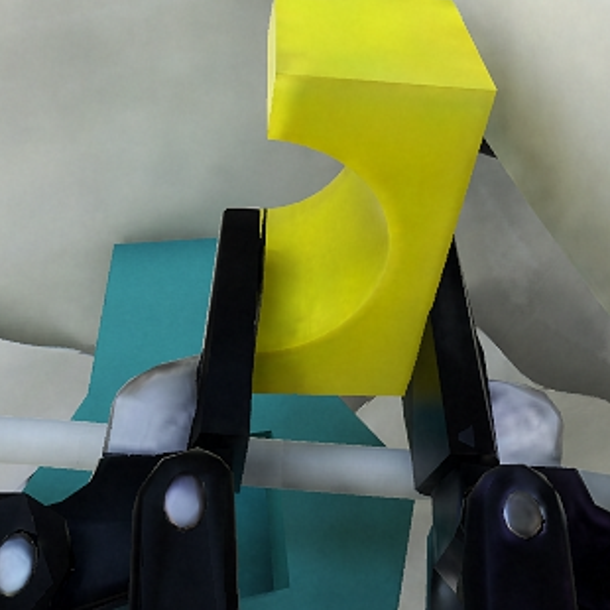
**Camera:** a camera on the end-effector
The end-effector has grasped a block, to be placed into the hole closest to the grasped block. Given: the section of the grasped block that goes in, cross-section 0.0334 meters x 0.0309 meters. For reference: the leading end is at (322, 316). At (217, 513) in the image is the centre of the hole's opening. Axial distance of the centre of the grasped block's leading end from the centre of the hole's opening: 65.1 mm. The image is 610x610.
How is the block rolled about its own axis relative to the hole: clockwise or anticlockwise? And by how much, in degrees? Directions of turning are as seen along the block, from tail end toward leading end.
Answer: 11 degrees clockwise
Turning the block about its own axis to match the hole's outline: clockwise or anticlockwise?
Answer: Anticlockwise
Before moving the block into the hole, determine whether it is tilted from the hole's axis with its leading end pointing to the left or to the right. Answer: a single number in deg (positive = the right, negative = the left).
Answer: 0
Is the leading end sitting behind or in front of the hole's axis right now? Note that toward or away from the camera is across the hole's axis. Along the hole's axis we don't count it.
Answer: Behind
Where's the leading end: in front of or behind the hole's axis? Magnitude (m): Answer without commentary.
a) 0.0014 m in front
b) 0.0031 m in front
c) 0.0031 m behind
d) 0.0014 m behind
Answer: c
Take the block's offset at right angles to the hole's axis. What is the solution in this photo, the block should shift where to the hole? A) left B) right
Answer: A
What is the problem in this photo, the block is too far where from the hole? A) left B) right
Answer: B
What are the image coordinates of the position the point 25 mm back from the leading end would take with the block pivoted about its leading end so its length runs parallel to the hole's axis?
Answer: (343, 215)
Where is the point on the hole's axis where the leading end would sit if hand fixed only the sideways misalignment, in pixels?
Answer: (242, 315)
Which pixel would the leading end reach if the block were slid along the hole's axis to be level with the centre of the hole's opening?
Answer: (282, 510)
